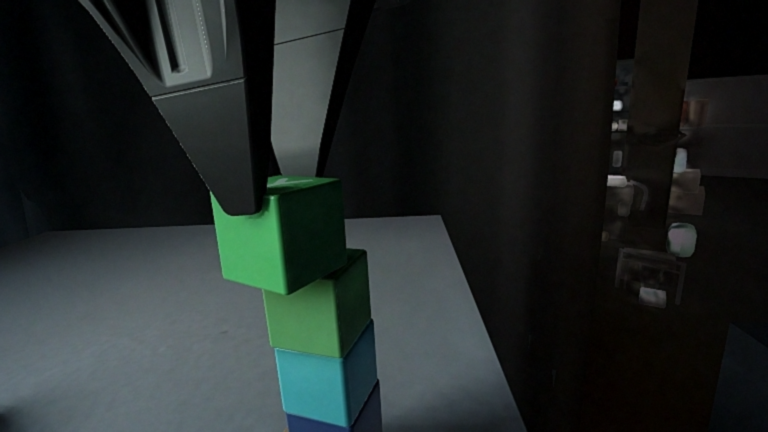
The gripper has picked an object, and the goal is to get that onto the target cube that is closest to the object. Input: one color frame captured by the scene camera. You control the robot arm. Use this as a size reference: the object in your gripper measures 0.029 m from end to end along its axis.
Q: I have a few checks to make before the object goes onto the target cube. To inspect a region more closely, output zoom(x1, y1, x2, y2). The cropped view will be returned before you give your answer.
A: zoom(130, 122, 440, 432)
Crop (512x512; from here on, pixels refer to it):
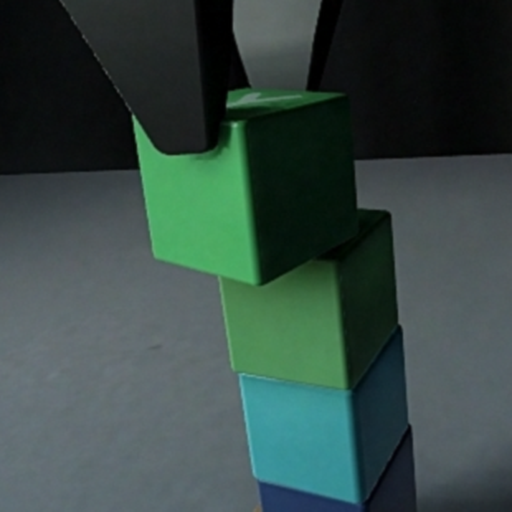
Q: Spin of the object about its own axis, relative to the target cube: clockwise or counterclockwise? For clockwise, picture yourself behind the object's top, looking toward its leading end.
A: clockwise
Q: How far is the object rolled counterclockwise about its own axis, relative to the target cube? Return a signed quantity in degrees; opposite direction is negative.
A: -13
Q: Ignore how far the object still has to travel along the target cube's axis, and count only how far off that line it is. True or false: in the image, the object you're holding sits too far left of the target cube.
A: True
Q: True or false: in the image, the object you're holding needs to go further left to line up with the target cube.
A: False
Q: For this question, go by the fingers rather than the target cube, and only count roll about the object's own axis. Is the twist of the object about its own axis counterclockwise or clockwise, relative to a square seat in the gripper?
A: clockwise
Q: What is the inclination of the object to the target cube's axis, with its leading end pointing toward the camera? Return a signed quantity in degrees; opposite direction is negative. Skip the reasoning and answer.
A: +1
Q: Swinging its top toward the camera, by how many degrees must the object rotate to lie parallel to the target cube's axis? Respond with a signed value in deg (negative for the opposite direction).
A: +1
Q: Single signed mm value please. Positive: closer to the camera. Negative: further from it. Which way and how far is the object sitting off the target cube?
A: 10.6
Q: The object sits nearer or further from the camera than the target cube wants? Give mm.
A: Nearer, 10.6 mm.
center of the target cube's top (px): [307, 227]
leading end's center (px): [260, 246]
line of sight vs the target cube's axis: 69°
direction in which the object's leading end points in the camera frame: [0.04, 0.97, 0.24]
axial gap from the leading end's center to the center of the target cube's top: 1.4 mm
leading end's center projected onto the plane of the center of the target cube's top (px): [261, 253]
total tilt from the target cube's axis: 1°
